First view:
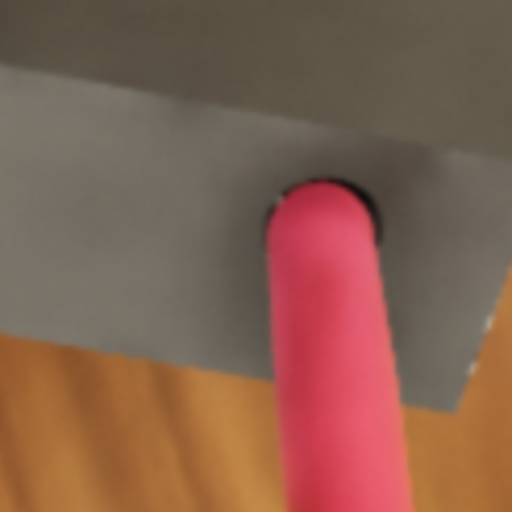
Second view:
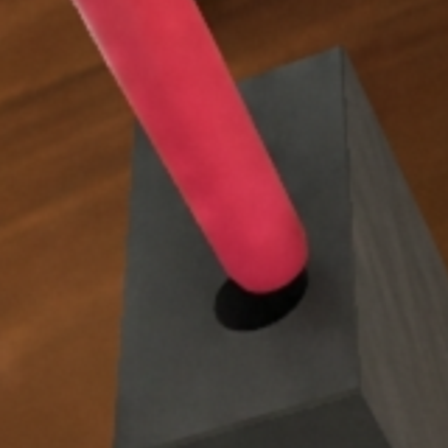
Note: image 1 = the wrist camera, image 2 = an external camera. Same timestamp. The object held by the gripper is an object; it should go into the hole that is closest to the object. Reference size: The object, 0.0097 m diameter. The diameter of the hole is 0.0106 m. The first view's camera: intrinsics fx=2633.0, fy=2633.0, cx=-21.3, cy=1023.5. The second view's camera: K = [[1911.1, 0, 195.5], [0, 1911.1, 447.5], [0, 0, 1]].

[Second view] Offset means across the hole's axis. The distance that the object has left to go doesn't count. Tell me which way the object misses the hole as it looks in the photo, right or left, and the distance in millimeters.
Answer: Right, 2.4 millimeters
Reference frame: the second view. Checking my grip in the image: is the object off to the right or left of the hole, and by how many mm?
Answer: Right, 2.4 mm
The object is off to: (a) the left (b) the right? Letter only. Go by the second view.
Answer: b
